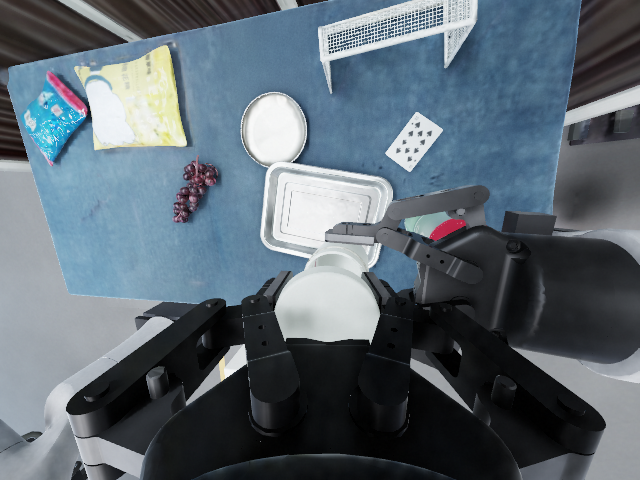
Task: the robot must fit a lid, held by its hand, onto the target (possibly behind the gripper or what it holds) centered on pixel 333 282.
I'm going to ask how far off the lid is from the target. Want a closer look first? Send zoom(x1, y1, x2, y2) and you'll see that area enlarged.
zoom(270, 240, 430, 400)
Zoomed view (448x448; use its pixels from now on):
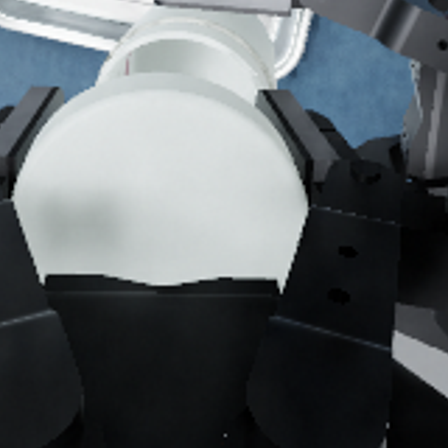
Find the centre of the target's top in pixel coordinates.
(178, 119)
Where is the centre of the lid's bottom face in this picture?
(158, 203)
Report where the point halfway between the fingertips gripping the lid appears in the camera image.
(158, 131)
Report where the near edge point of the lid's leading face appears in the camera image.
(204, 78)
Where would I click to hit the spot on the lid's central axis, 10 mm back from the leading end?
(158, 233)
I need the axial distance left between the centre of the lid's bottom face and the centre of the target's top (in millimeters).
39
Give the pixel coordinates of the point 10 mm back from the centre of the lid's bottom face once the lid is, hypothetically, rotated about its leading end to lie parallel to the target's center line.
(148, 232)
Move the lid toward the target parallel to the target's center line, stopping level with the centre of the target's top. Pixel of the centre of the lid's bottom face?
(187, 121)
